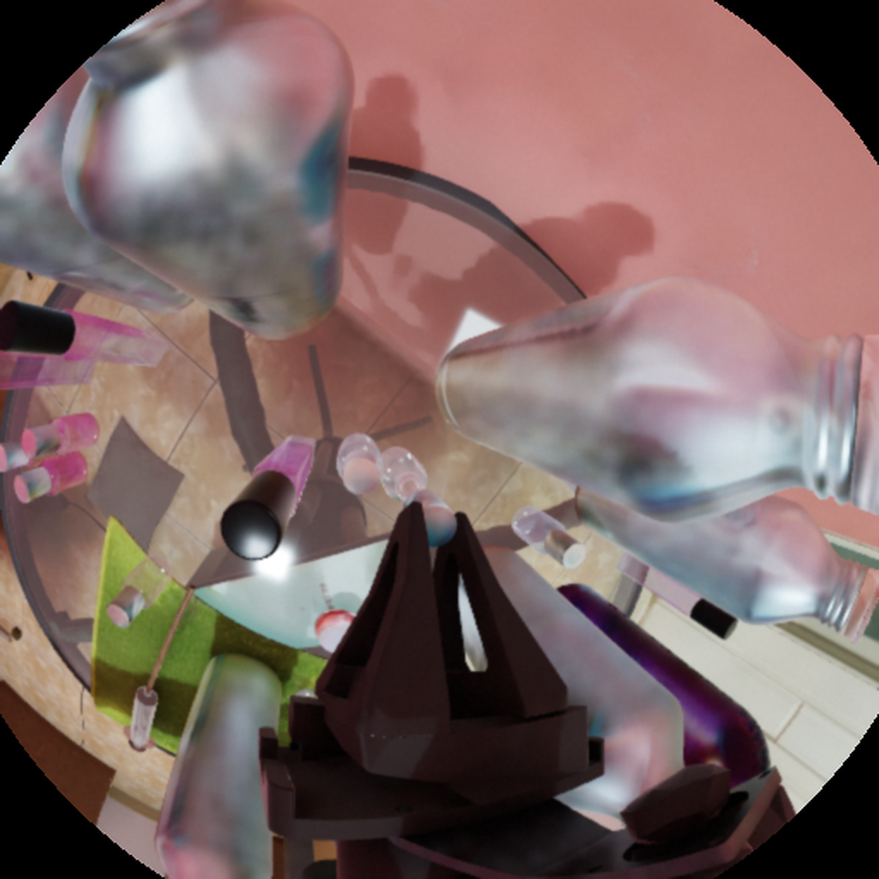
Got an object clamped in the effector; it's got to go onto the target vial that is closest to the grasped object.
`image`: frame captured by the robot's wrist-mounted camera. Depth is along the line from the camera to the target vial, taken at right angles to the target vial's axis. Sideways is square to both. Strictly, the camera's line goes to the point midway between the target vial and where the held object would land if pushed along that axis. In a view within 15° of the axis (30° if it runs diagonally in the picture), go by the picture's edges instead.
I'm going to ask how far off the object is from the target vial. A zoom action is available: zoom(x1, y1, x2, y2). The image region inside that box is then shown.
zoom(330, 420, 510, 600)
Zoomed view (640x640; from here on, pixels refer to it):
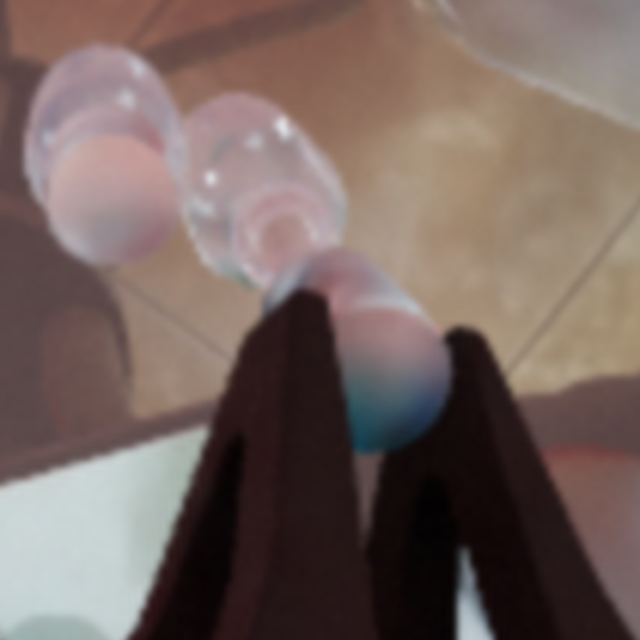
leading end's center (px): (329, 315)
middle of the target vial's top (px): (288, 246)
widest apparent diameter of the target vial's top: 93 px
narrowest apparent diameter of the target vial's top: 87 px
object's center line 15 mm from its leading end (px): (360, 359)
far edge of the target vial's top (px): (312, 283)
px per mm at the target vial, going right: 7.6
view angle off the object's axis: 22.4°
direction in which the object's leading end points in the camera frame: [-0.26, -0.13, 0.96]
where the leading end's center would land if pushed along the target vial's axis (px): (299, 266)
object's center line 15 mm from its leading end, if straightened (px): (358, 362)
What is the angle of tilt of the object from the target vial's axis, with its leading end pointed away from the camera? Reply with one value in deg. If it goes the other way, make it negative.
0.6
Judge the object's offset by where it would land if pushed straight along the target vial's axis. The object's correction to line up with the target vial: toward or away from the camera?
Toward
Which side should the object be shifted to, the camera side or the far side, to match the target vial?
The camera side, 3 mm.
